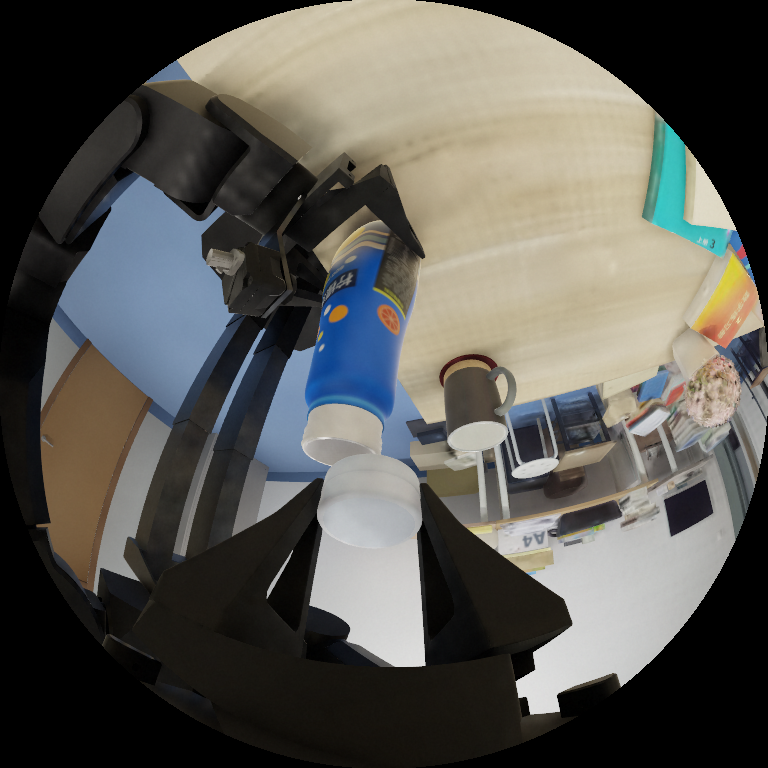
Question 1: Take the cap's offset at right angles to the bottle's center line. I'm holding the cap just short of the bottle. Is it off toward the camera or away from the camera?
It's off away from the camera.
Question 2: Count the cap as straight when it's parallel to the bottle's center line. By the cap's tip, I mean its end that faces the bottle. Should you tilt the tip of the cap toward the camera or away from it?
toward
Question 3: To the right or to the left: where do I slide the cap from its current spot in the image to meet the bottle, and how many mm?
To the left, 15 mm
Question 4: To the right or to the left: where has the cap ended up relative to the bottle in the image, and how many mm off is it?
To the right, 15 mm
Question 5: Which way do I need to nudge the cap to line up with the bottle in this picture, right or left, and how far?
Left, 15 mm
